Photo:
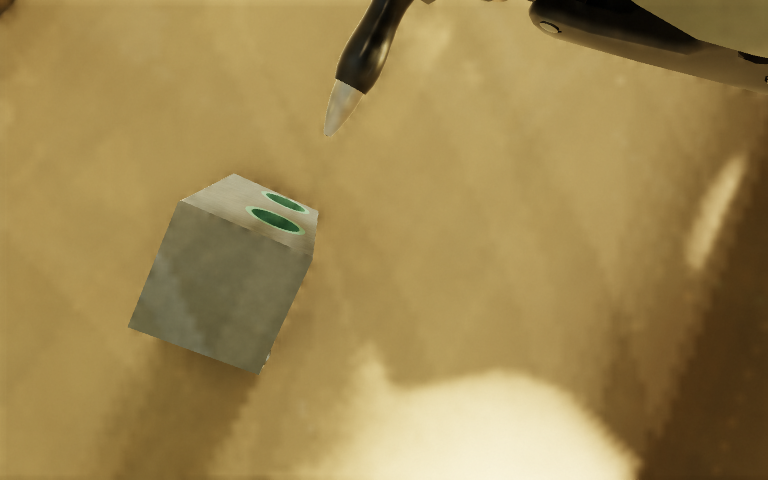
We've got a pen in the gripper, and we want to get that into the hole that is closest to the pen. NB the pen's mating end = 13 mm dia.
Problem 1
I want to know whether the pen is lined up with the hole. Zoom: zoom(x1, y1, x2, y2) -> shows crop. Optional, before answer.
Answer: zoom(140, 0, 480, 340)
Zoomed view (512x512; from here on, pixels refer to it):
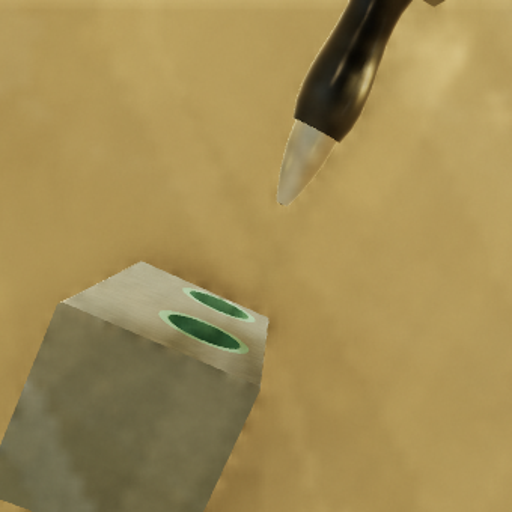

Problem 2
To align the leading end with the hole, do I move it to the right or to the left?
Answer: left

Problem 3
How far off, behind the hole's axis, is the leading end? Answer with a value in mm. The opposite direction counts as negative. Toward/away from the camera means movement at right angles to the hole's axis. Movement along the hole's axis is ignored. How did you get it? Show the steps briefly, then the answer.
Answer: Leading end at [281, 204], hole at [204, 331]
Gap along the axis ≈ 33.1 mm
Pushed straight in, it lands at [218, 343]
Its miss has a component of 5.2 px toward the viewer
Scale that way ≈ 1.0 px/mm
Offset = 5.2 / 1.0 = 5.2 mm
Answer: -5.2

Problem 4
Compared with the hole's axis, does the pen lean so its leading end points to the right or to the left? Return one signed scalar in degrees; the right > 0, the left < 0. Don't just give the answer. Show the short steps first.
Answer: Leading end at [281, 204]
30 mm back along its center line: [344, 70]
If it were straight, that would be at [341, 70]
The difference has a component of 2.9 px to the right
At about 4.99 px/mm, that's 2.9 / 4.99 = 0.6 mm
Its back end leans asin(0.6 / 30) = 1° that way, so its leading end points to the left
Answer: -1
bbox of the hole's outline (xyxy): [167, 314, 240, 349]
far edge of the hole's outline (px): [208, 324]
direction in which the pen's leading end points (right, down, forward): [-0.46, 0.87, 0.20]
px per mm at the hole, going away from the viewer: 1.0
